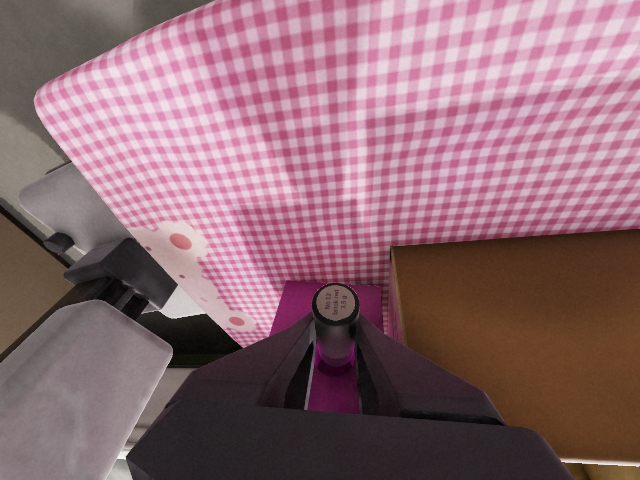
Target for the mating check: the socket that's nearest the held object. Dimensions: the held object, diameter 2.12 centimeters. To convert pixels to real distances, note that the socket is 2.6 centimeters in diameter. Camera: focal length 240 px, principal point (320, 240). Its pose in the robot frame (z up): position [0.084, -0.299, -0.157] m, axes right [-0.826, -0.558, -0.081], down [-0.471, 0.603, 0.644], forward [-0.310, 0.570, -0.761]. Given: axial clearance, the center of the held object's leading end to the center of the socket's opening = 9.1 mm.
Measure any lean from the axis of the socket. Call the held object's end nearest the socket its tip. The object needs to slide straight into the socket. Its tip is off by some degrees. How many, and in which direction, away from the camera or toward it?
6 degrees, away from the camera.
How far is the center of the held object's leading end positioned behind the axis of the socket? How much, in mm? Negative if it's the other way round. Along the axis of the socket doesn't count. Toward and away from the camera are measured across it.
0
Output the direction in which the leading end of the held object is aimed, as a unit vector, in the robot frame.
[-0.59, 0.80, -0.11]
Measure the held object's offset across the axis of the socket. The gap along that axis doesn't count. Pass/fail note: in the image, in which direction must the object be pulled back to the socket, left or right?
Left
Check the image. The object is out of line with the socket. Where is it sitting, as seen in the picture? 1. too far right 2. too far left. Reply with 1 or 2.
1
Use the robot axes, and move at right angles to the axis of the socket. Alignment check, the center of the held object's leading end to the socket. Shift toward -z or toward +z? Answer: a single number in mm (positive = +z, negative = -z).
0
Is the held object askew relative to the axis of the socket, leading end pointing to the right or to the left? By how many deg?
Left, 1°
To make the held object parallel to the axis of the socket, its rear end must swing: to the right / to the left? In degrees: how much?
Left, 1°
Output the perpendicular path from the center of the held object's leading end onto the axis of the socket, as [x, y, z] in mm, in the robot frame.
[1.3, 1.0, -0.1]
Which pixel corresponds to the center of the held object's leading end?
(336, 347)
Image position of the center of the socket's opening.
(333, 354)
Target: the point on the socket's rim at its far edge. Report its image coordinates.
(332, 334)
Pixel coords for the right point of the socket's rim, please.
(354, 353)
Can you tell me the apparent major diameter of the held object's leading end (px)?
37 px
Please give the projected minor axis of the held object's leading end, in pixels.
35 px
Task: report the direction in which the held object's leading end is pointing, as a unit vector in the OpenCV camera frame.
[0.05, 0.69, 0.72]
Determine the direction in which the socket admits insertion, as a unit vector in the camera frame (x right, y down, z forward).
[0.06, 0.77, 0.64]
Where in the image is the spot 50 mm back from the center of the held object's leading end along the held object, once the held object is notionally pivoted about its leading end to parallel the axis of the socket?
(333, 295)
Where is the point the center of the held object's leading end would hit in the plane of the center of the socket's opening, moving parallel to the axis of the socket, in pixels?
(336, 354)
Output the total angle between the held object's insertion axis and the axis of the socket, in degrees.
6°
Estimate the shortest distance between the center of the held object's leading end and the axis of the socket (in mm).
2 mm
